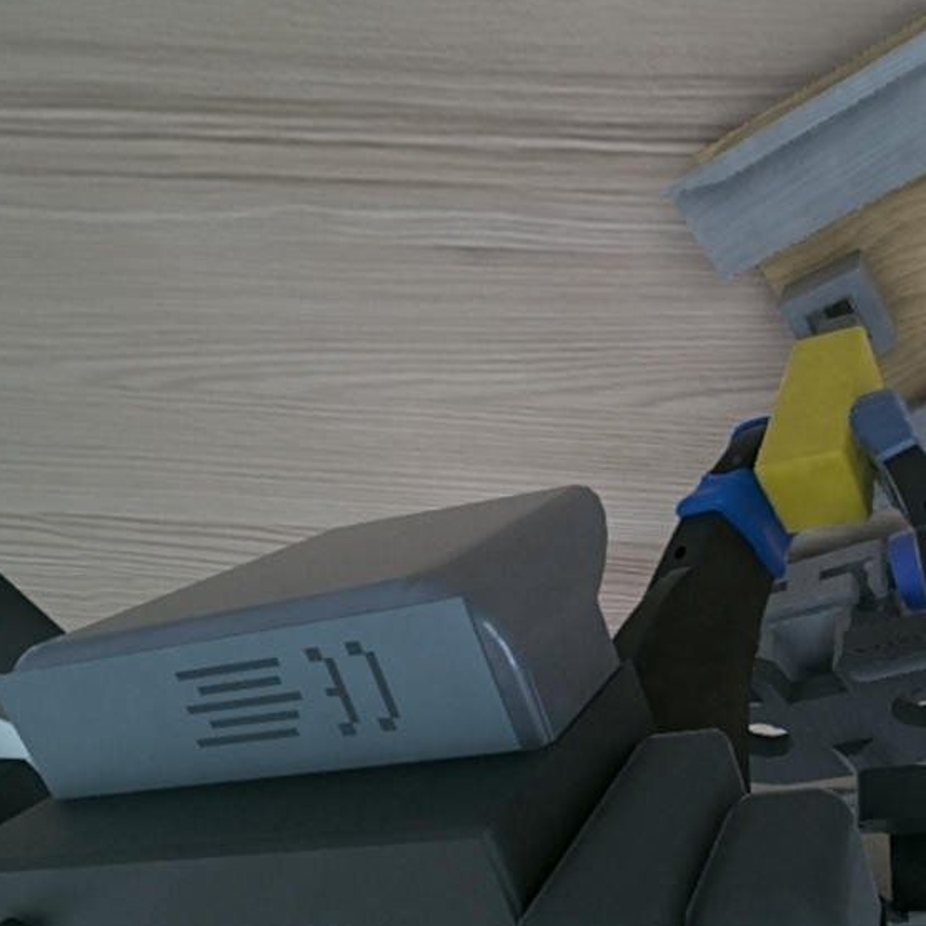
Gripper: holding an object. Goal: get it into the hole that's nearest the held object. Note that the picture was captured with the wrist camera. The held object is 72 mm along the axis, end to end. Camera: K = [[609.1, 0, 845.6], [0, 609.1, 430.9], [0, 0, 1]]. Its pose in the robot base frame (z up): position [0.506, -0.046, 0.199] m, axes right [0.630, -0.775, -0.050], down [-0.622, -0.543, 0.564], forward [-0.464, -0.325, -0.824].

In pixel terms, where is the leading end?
(845, 330)

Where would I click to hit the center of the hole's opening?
(838, 326)

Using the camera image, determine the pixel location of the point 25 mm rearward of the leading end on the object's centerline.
(836, 375)

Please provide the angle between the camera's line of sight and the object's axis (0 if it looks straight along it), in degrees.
28

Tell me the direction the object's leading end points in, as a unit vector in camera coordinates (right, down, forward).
[0.09, -0.60, 0.79]

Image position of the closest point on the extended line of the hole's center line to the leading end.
(836, 335)

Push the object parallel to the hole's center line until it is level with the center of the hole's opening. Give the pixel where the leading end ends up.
(846, 321)

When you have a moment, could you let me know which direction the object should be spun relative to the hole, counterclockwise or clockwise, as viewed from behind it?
Counterclockwise

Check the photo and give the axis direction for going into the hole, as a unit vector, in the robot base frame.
[0.00, 0.00, -1.00]

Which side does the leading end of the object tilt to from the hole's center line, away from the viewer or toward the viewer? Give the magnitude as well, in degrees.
3 degrees toward

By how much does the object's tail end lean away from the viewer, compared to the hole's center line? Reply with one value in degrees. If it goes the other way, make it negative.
3

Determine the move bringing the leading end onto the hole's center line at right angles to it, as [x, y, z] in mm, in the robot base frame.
[-2.9, 0.9, 0.0]

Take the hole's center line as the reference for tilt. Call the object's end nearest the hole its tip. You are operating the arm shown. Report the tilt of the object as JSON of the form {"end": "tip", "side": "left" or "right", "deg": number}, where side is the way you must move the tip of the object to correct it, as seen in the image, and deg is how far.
{"end": "tip", "side": "left", "deg": 2}

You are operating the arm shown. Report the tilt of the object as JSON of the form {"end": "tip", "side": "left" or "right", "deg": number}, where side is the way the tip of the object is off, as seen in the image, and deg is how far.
{"end": "tip", "side": "right", "deg": 2}

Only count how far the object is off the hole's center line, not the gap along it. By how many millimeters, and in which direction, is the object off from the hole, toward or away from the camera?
2.0 mm toward the camera

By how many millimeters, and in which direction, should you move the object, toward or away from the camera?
2.0 mm away from the camera

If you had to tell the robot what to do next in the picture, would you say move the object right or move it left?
I'd say move it left.

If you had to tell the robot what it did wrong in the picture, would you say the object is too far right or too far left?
I'd say it's too far right.

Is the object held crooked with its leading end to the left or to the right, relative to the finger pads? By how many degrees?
1 degree right

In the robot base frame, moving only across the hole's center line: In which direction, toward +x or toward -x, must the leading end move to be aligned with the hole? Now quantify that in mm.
2.9 mm -x
